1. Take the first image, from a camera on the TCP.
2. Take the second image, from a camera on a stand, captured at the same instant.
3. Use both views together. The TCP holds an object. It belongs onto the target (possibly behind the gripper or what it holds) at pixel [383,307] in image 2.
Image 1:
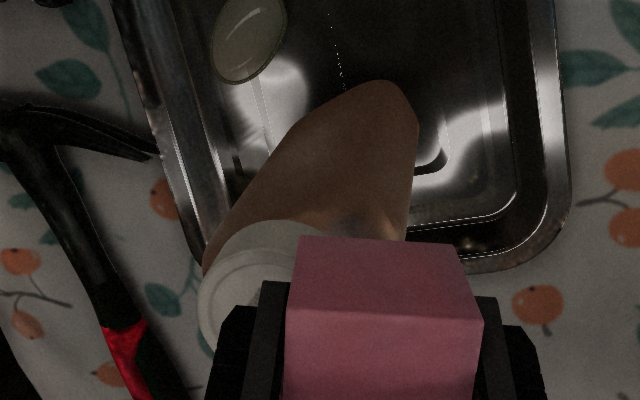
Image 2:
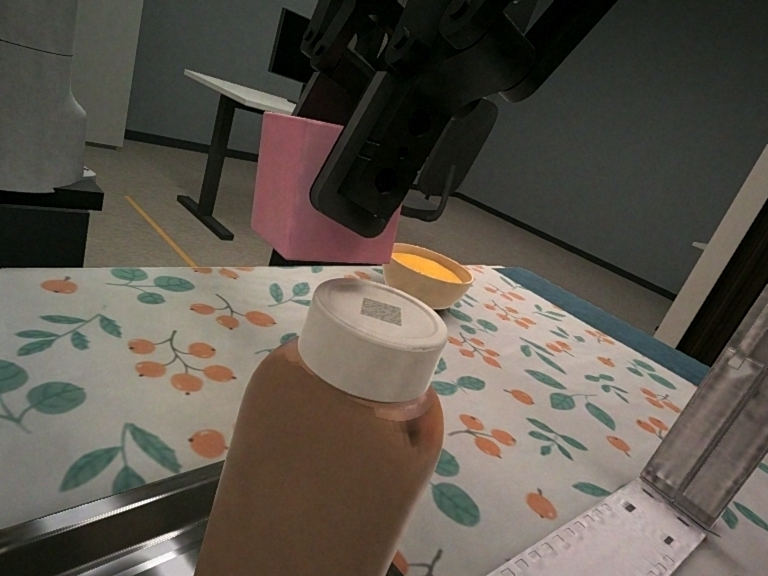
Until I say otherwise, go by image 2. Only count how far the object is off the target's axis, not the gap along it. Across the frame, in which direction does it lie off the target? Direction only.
left

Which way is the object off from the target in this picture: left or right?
left

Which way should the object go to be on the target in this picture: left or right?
right

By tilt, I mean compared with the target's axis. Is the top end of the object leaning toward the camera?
No

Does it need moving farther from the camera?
No.

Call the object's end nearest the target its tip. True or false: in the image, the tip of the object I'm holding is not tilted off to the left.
True

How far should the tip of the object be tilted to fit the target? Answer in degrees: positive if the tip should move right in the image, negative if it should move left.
-7.9°

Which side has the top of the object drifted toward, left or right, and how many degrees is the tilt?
Left, 7.9°
